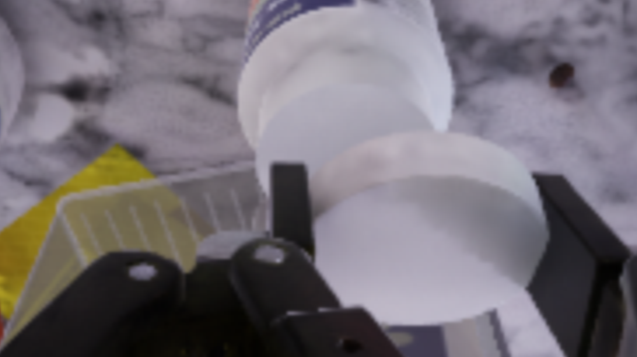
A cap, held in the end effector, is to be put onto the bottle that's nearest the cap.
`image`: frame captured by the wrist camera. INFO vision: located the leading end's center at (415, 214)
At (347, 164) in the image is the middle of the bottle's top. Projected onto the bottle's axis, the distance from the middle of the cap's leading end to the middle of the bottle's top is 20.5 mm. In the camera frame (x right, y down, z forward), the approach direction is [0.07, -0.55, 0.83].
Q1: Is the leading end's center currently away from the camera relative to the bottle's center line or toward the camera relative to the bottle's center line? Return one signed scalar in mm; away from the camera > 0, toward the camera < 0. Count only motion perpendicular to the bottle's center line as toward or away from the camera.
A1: -1
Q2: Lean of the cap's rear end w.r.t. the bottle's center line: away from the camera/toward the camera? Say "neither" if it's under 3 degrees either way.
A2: Away
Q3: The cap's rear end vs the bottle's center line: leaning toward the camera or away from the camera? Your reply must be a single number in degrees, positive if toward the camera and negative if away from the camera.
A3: -12
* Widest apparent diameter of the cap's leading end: 242 px
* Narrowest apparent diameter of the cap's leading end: 153 px
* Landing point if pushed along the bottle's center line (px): (405, 155)
